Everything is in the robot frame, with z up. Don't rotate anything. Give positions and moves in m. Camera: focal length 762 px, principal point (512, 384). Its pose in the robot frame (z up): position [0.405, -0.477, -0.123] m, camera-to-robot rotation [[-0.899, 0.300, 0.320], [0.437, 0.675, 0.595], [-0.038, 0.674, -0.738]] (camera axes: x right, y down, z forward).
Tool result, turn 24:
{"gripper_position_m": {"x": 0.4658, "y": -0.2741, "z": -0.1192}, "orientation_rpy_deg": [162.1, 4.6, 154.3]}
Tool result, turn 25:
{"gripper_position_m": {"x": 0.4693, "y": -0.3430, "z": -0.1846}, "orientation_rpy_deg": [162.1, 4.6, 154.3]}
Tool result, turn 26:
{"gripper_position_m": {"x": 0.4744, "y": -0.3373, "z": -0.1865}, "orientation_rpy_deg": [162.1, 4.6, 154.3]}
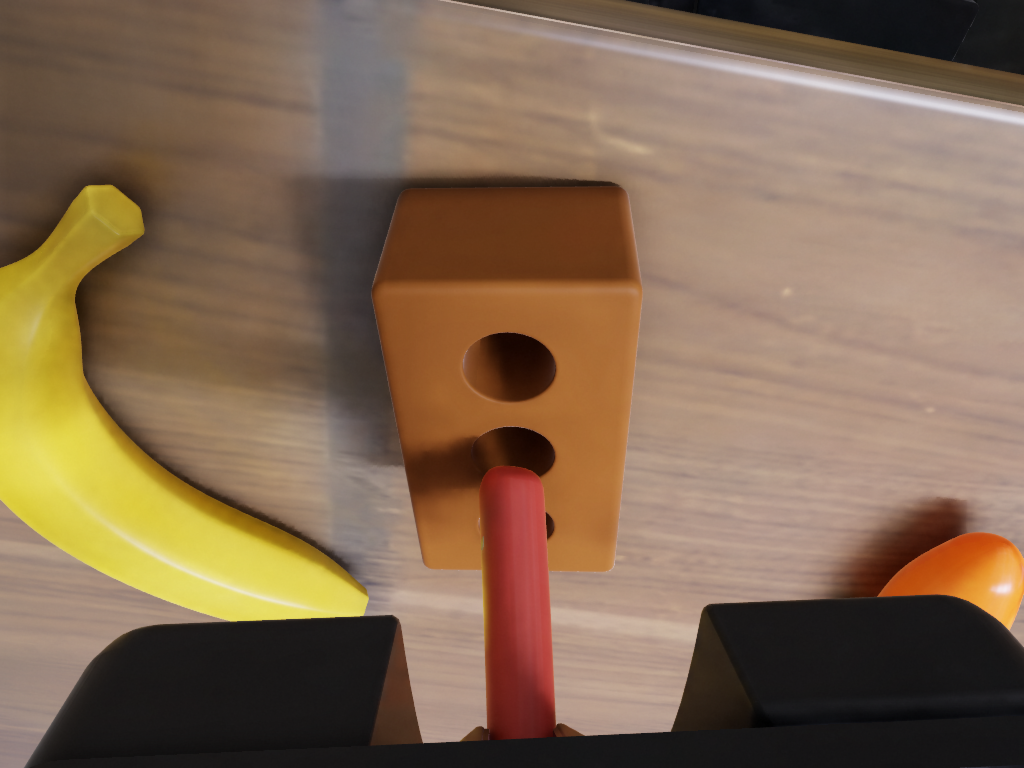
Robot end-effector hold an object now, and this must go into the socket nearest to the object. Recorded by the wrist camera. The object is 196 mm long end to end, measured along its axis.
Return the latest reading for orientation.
[162.1, 4.6, 154.3]

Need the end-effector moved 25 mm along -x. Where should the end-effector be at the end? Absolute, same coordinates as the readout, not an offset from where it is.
{"x": 0.4494, "y": -0.3373, "z": -0.1865}

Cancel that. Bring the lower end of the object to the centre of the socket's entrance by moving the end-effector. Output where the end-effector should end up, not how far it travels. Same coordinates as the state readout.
{"x": 0.4740, "y": -0.3372, "z": -0.1913}

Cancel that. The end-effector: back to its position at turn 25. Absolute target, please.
{"x": 0.4693, "y": -0.3430, "z": -0.1846}
